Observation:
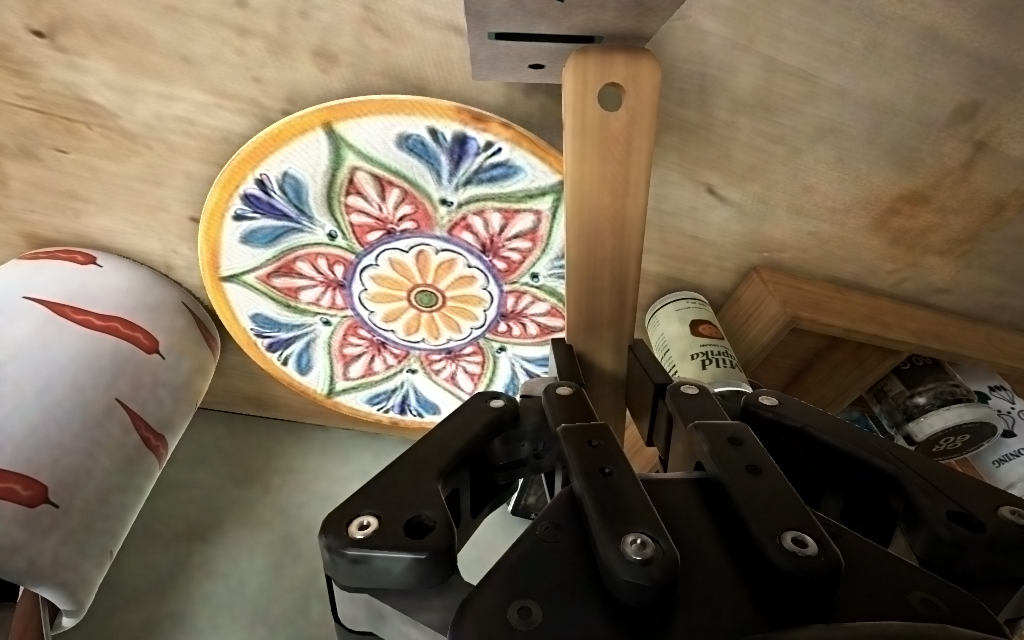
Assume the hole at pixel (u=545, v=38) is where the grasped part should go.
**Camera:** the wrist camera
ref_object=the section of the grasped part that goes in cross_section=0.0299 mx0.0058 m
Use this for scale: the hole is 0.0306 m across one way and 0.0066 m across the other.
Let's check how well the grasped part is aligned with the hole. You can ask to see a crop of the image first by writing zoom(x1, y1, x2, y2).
zoom(420, 0, 940, 520)
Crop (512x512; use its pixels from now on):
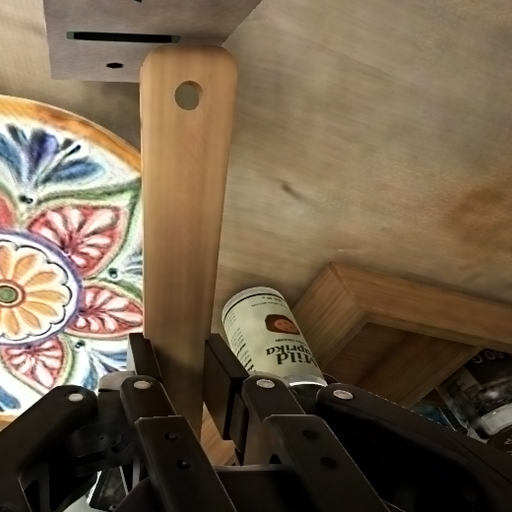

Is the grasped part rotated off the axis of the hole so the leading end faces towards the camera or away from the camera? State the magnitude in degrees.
3° towards

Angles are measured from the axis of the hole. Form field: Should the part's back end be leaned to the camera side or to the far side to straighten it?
The back end should be leaned 3° to the camera side.

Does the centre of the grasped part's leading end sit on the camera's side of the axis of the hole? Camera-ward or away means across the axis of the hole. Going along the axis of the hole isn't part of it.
No

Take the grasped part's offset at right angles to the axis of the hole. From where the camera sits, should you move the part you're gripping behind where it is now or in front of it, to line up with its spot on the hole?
In front

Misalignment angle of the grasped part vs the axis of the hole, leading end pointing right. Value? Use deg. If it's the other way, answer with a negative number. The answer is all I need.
0
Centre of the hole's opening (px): (123, 37)
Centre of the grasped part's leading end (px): (189, 46)
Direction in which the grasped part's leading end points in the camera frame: [0.01, -0.97, -0.25]
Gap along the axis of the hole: 2.1 mm
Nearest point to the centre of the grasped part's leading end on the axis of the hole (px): (123, 45)
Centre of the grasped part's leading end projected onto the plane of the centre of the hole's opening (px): (190, 39)
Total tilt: 3°
